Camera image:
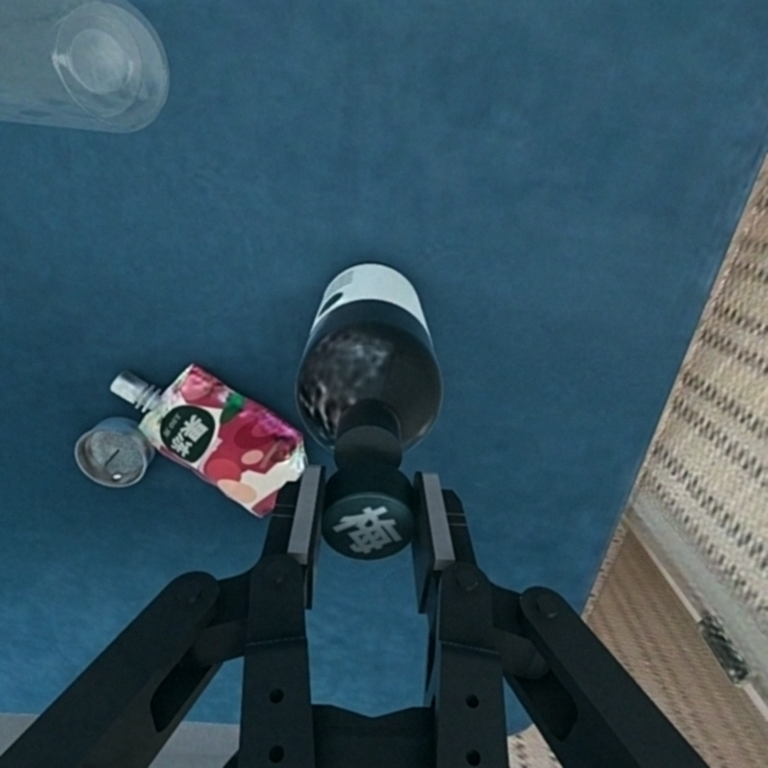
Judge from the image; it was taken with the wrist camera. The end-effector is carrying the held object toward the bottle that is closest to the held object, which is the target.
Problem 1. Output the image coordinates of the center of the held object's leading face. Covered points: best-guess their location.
(368, 495)

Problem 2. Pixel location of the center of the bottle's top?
(368, 455)

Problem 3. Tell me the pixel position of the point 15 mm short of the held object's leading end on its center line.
(368, 530)

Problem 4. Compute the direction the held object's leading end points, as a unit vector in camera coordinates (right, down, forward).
[-0.03, -0.52, 0.86]

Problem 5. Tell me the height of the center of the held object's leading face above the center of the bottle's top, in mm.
12 mm

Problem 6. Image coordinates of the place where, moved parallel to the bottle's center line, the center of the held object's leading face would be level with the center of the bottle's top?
(369, 473)

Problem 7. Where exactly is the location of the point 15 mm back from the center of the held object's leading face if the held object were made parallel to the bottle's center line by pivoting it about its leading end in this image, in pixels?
(368, 526)

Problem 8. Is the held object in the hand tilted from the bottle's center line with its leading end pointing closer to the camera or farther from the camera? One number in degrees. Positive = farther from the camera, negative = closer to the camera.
-6

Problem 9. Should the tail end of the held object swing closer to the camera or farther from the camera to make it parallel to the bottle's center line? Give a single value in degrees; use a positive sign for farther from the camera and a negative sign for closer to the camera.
-6

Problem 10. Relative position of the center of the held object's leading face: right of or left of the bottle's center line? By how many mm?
0 mm

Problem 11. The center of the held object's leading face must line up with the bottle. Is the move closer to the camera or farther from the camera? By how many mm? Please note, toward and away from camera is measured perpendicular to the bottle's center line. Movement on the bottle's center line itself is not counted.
Closer, 7 mm

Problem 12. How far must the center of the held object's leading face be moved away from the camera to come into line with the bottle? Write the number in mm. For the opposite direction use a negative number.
-7

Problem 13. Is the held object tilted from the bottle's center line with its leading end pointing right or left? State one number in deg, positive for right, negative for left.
-1
